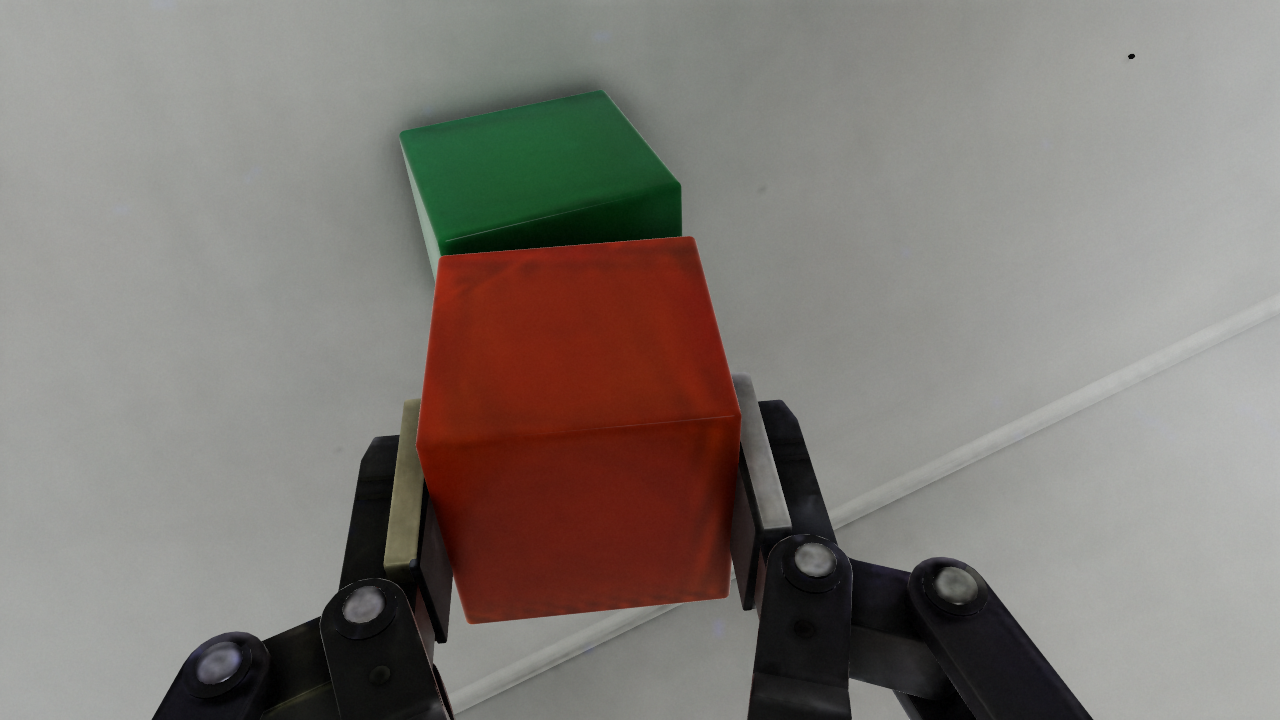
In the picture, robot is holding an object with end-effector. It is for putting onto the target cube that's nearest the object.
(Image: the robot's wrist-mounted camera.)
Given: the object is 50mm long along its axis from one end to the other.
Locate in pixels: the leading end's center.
(577, 340)
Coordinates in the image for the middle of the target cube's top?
(576, 309)
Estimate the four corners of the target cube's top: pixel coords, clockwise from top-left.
(436, 241), (684, 182), (687, 362), (480, 423)
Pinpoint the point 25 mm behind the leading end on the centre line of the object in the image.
(583, 426)
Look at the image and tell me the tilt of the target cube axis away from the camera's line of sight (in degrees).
39.9
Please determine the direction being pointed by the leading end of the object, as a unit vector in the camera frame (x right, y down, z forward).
[-0.10, -0.66, 0.75]
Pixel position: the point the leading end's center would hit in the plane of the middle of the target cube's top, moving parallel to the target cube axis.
(566, 320)
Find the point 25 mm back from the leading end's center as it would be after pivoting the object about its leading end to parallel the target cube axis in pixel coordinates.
(616, 419)
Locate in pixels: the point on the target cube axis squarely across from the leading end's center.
(587, 329)
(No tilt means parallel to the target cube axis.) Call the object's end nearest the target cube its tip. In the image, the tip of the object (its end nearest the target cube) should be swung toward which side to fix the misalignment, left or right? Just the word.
left
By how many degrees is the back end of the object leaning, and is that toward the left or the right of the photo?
14.3°, toward the left.
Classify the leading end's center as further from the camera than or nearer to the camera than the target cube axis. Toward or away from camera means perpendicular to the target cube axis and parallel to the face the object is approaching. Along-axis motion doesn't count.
further
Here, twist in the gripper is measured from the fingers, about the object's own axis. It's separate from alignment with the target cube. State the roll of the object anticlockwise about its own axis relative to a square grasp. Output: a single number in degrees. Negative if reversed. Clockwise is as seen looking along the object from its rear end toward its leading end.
0.1
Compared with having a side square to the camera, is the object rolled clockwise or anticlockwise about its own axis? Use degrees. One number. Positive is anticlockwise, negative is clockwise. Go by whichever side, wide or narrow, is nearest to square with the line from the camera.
1.2
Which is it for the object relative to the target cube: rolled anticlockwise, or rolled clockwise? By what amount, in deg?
1.1 degrees clockwise
